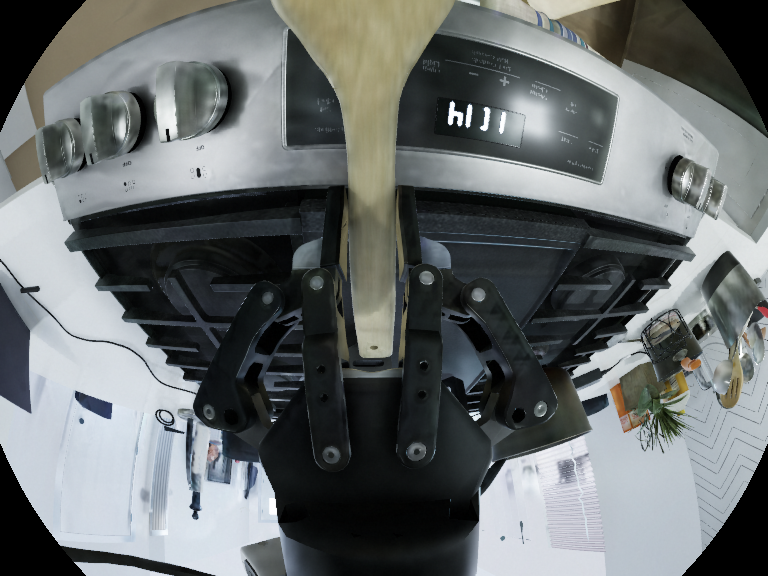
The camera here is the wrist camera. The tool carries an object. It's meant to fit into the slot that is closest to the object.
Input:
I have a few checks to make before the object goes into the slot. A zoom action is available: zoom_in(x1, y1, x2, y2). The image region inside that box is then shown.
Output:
zoom_in(330, 280, 440, 390)
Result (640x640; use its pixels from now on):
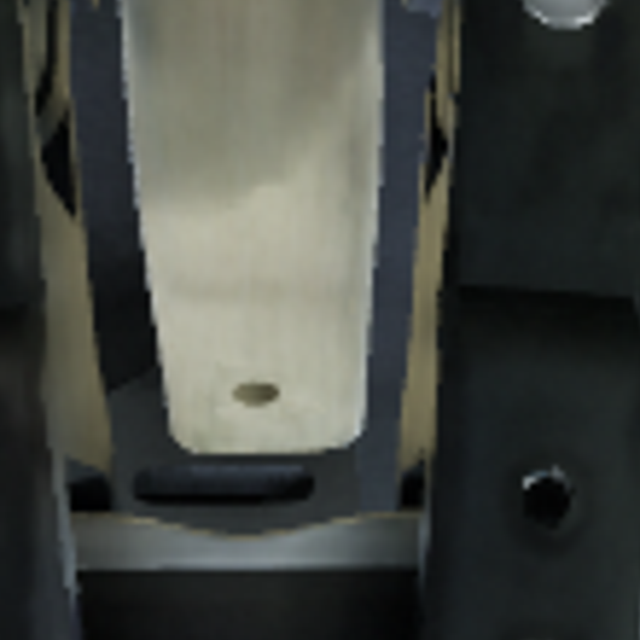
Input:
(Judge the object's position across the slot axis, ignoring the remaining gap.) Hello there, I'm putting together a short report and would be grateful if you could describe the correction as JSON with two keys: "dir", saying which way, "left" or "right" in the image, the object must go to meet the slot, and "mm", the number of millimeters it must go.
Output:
{"dir": "left", "mm": 4}
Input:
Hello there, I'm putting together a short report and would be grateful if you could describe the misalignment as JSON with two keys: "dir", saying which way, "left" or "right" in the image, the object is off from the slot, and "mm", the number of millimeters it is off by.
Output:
{"dir": "right", "mm": 4}
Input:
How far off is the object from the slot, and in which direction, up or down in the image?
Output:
5 mm up
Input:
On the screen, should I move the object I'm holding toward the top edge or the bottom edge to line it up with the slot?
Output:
bottom
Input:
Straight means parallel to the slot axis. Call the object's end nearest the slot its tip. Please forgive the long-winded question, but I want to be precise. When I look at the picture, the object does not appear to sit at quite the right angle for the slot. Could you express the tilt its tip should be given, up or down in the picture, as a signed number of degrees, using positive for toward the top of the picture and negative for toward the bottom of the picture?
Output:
+18°
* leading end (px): (267, 437)
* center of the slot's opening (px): (223, 485)
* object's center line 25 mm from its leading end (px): (263, 349)
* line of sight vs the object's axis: 27°
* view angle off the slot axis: 11°
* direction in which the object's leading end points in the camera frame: [0.00, 0.65, 0.76]
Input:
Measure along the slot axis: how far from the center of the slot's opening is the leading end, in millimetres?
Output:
Can't tell exactly when looking along the axis: about 10 to 35 mm. A side view would help.
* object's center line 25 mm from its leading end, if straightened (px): (301, 407)
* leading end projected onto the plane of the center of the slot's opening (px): (251, 451)
